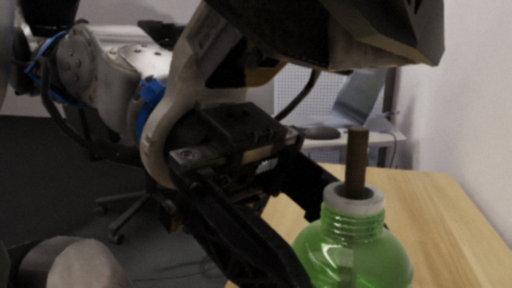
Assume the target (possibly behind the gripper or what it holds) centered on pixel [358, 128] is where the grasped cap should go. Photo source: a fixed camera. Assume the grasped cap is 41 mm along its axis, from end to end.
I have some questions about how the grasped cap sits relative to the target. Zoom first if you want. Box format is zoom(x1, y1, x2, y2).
zoom(320, 0, 460, 140)
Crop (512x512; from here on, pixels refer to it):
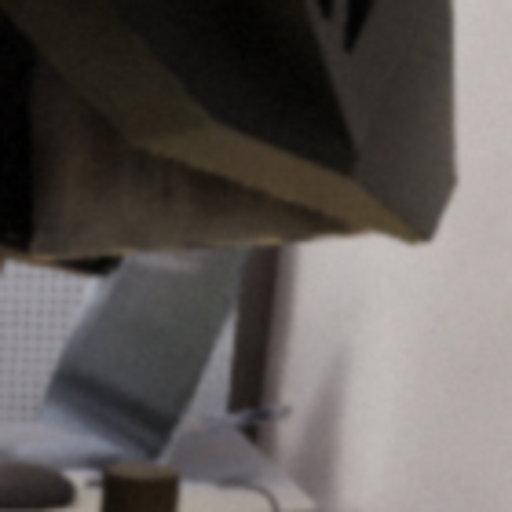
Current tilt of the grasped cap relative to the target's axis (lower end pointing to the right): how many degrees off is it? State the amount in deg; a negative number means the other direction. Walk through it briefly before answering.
Lower end at (198, 247)
10 mm back along its center line: (197, 125)
If it were straight, that would be at (209, 124)
The difference has a component of 11.5 px to the left
At about 12.71 px/mm, that's 11.5 / 12.71 = 0.9 mm
Its upper end leans asin(0.9 / 10) = 5° that way, so its lower end points to the right
Answer: 5
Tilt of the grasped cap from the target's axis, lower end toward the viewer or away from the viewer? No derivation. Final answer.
Toward
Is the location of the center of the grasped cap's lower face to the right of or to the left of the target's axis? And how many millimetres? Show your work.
Lower end at (198, 247), target at (141, 469)
Gap along the axis ≈ 20.4 mm
Pushed straight on, it lands at (177, 479)
Its miss has a component of 37.4 px to the right
Scale that way ≈ 11.48 px/mm
Offset = 37.4 / 11.48 = 3.3 mm
Answer: Right, 3.3 mm
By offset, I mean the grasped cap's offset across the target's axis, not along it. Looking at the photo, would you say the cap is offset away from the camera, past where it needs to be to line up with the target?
No
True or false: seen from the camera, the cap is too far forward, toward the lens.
True
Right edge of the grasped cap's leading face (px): (380, 234)
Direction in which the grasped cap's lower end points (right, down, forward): [0.07, 0.98, 0.18]
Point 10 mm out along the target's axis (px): (149, 362)
